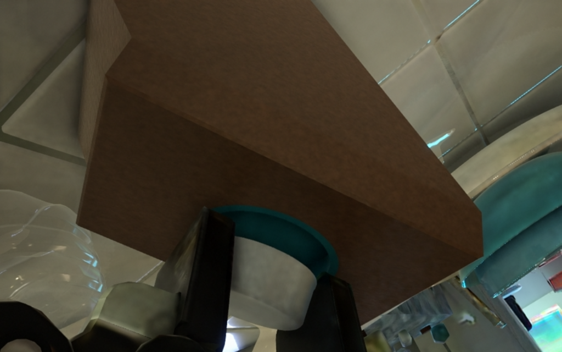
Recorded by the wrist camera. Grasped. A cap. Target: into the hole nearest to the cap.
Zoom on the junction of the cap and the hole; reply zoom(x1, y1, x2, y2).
zoom(140, 112, 380, 352)
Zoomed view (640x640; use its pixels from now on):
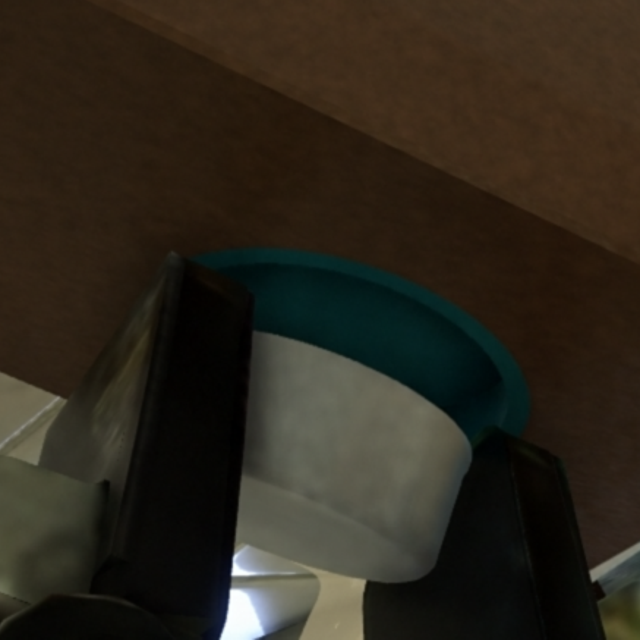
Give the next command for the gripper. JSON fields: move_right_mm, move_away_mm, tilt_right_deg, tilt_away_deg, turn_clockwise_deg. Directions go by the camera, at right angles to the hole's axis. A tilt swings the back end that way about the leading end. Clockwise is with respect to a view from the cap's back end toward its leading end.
{"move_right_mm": 0.2, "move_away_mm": 3.0, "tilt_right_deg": 4, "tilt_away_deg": -11, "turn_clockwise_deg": 0}
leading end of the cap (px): (317, 403)
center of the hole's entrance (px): (329, 373)
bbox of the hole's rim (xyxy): [156, 263, 507, 465]
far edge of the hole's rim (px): (305, 453)
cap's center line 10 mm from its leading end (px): (276, 513)
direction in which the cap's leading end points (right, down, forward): [0.32, -0.82, 0.47]
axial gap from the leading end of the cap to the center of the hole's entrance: 4.9 mm
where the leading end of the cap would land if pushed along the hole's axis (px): (331, 356)
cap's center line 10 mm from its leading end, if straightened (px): (287, 508)
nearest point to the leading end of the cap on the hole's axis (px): (315, 420)
